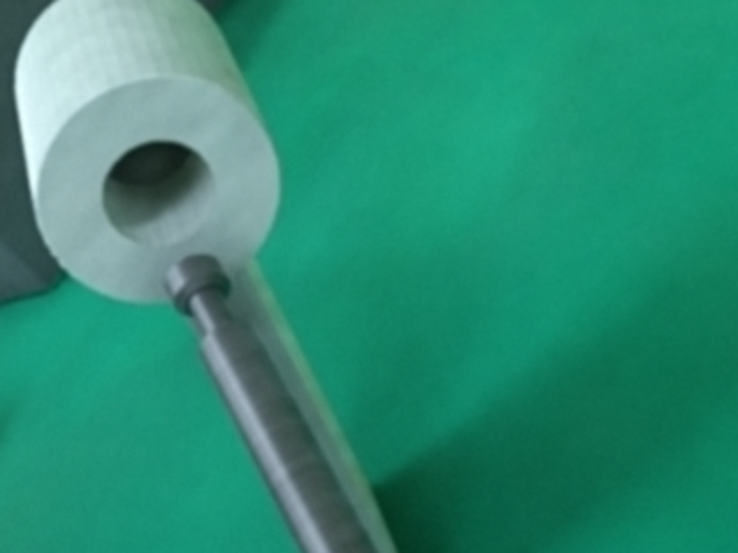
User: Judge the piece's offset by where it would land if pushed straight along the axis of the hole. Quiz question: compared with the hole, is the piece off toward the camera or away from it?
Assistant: Away from it
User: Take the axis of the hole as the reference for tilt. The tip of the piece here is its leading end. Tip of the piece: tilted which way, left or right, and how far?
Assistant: 7.8° to the left
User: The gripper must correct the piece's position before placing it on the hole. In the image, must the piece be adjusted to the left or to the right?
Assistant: To the left
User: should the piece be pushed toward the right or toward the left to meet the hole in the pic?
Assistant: toward the left
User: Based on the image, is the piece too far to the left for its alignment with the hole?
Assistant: No
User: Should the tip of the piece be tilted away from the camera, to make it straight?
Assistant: Yes
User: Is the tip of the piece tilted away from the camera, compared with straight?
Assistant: No
